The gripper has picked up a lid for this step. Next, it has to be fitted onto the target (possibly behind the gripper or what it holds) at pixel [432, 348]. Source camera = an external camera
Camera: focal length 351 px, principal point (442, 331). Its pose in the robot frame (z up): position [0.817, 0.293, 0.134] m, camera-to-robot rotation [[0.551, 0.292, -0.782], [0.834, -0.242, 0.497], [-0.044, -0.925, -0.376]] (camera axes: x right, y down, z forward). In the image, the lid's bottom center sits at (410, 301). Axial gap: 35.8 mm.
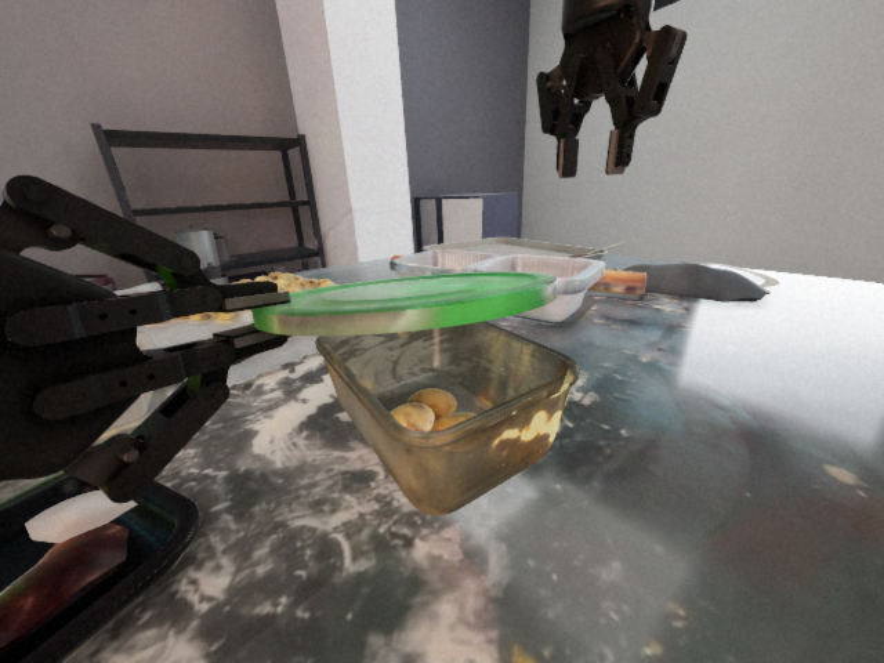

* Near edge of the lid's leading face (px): (405, 331)
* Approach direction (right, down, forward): [0.04, 0.93, 0.38]
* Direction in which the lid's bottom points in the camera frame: [0.08, 0.97, 0.22]
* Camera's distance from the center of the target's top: 25.8 cm
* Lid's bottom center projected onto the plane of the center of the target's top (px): (414, 347)
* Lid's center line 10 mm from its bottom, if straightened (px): (409, 287)
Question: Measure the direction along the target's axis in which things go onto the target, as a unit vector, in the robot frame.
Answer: [0.00, 0.00, -1.00]
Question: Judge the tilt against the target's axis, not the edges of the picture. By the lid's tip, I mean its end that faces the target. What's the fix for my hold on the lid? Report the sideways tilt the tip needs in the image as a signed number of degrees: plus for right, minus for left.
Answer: -2°
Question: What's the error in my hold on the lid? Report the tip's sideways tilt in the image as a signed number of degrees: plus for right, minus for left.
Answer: 2°
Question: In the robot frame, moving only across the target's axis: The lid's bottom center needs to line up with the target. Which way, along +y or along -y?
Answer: +y
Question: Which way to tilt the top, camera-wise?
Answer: Toward the camera.
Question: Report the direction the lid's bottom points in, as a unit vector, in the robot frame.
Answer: [0.16, -0.05, -0.99]
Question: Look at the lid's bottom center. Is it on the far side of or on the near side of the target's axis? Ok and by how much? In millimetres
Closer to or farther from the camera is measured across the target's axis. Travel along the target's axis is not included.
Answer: Hard to tell from this view: probably between 0.0 mm and 11.0 mm to the far side. I'd look again from closer, or from another side.
